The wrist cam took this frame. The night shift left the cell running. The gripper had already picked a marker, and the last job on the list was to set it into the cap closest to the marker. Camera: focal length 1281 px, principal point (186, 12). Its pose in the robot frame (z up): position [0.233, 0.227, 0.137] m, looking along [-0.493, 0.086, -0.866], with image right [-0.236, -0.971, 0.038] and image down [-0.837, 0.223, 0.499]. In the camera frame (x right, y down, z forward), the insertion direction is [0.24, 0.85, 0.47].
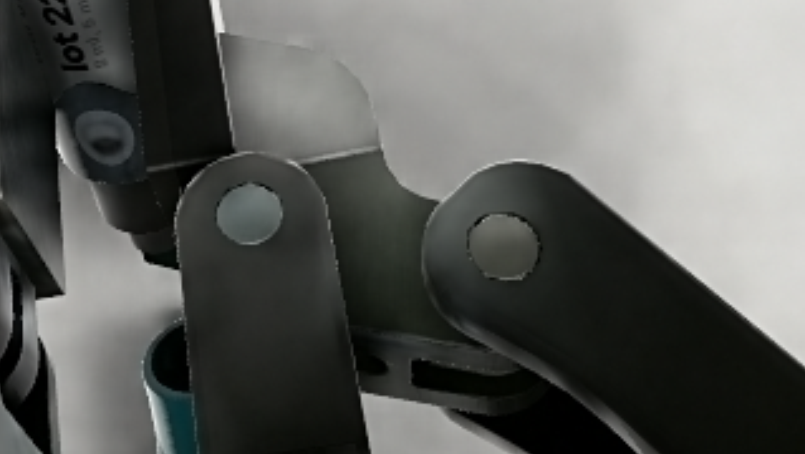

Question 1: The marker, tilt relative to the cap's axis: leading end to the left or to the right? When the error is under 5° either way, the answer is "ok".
ok
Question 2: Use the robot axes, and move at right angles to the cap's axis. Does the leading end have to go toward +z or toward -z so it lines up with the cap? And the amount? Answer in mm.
-z, 2 mm
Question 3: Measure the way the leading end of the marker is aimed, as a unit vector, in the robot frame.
[-0.98, 0.05, -0.18]
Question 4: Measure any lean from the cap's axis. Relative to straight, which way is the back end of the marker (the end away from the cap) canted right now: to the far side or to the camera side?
Camera side
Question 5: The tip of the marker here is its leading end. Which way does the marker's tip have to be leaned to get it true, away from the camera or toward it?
Toward
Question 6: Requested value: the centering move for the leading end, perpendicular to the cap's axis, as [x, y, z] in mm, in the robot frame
[-0.1, 1.0, -2.2]
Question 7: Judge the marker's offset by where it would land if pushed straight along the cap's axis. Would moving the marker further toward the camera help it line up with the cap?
No
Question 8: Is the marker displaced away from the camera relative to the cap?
No
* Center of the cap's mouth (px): (199, 354)
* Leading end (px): (174, 261)
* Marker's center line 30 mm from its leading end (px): (124, 94)
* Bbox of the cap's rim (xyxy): [150, 317, 249, 392]
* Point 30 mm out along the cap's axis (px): (143, 179)
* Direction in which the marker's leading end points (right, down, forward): [0.18, 0.75, 0.64]
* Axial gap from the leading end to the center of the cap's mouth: 18 mm
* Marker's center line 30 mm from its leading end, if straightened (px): (111, 65)
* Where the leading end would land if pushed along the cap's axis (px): (207, 364)
